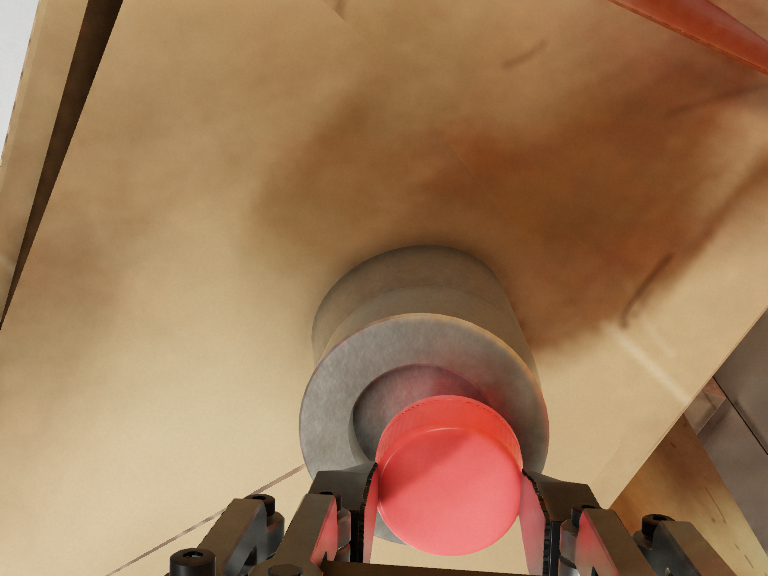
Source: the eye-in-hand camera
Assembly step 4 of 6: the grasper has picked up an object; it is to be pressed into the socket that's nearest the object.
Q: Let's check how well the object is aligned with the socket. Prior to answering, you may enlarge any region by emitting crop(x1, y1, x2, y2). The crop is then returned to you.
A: crop(290, 260, 600, 570)
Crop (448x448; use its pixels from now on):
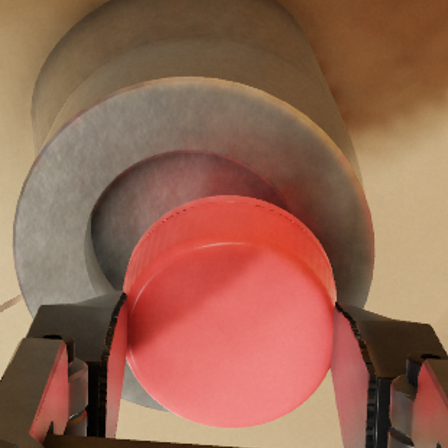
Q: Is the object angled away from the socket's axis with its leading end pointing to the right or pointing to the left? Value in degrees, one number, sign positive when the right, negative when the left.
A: -1
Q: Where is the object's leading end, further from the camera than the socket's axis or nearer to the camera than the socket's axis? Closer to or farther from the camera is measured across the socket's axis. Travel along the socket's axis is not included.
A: further
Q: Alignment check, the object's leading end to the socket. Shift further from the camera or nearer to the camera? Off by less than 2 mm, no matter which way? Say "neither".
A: nearer
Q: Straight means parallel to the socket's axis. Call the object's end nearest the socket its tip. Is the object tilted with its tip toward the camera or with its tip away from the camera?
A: It's tilted 3° with its tip toward the camera.
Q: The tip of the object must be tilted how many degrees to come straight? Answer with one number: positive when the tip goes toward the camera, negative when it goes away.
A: -3°
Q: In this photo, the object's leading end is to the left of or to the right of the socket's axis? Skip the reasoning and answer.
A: right
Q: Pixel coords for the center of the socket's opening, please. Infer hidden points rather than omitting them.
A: (191, 252)
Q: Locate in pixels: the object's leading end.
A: (229, 290)
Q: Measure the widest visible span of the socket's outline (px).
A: 216 px
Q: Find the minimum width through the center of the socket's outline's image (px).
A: 199 px
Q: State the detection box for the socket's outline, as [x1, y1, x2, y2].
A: [84, 150, 299, 350]
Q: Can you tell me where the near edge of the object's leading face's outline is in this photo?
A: (237, 194)
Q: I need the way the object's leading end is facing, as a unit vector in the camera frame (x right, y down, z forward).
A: [0.08, -0.28, 0.96]
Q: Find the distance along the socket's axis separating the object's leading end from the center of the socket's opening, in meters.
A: 0.006 m
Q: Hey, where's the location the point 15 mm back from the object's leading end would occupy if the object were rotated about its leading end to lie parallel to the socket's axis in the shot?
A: (227, 327)
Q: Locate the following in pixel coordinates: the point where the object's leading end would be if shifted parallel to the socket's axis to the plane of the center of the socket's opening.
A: (229, 278)
